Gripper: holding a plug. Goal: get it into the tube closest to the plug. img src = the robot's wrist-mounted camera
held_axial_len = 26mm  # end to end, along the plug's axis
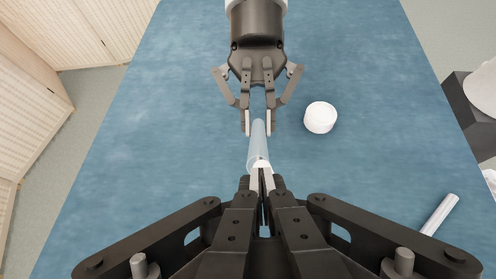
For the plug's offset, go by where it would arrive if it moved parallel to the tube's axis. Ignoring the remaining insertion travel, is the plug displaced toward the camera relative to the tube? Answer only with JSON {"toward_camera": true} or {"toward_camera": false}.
{"toward_camera": true}
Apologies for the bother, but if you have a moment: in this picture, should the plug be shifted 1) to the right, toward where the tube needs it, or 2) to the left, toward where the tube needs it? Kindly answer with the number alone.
2
